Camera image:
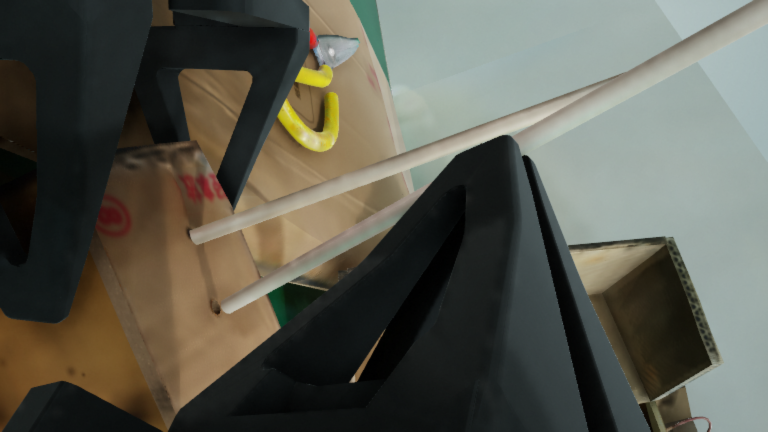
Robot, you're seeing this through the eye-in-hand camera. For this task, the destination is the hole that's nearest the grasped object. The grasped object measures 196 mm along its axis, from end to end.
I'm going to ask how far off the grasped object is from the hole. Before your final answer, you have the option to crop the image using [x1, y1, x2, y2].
[170, 220, 330, 380]
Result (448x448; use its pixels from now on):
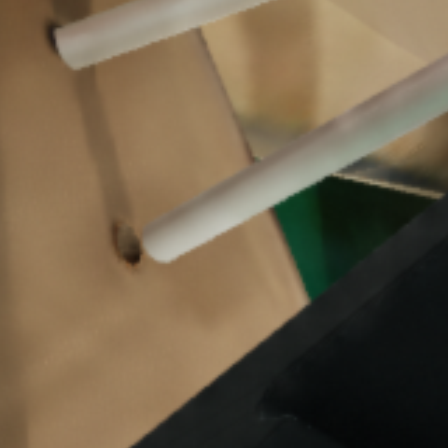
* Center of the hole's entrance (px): (129, 244)
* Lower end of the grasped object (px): (156, 242)
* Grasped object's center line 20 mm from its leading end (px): (273, 178)
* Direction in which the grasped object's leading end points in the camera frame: [-0.72, 0.40, 0.56]
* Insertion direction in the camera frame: [-0.91, 0.32, 0.24]
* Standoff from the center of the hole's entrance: 4 mm
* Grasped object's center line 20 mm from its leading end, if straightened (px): (321, 187)
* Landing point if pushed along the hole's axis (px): (122, 254)
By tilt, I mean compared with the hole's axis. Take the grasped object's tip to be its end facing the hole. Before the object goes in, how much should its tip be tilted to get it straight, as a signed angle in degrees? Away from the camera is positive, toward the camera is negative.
-20.7°
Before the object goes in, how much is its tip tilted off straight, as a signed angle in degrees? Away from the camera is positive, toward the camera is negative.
+20.7°
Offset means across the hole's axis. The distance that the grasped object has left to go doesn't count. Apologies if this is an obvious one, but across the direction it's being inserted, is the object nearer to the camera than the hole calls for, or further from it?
nearer
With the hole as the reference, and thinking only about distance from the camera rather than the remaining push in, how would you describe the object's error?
Closer to the camera than the target
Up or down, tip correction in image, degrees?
Up 6.8°
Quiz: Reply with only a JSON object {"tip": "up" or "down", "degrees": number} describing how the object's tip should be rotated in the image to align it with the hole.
{"tip": "up", "degrees": 6.8}
